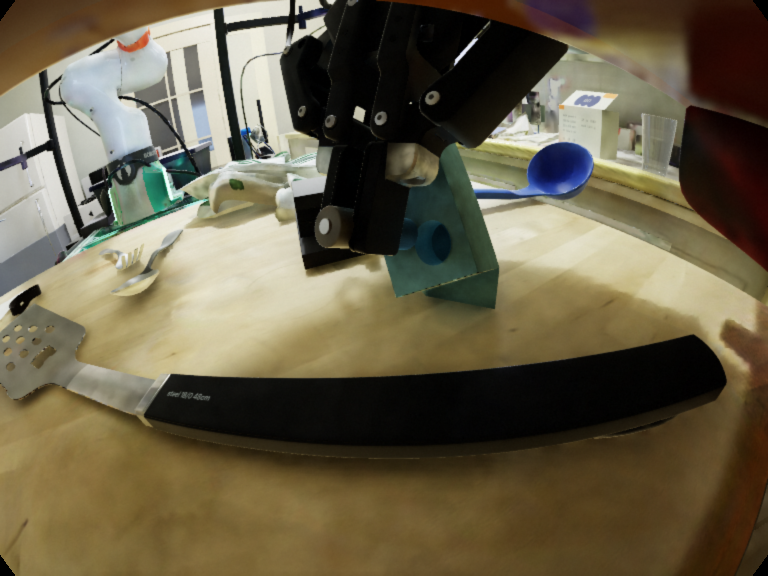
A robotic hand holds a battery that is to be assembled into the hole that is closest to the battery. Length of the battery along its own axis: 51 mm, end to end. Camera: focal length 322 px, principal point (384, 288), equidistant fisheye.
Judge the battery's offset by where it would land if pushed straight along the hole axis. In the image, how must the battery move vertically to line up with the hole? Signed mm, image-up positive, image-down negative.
-3.9 mm
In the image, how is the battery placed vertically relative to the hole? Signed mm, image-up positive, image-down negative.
+3.9 mm
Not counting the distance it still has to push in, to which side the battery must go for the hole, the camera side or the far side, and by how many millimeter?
To the camera side, 12.8 mm.
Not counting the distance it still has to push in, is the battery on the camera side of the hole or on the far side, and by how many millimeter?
On the far side, 12.8 mm.
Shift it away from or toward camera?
Toward
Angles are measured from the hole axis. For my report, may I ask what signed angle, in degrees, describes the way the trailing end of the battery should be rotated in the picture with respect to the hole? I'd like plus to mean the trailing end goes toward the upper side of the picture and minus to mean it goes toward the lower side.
-6°
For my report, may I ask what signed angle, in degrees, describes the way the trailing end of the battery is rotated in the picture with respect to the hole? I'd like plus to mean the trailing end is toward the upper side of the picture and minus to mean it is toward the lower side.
+6°
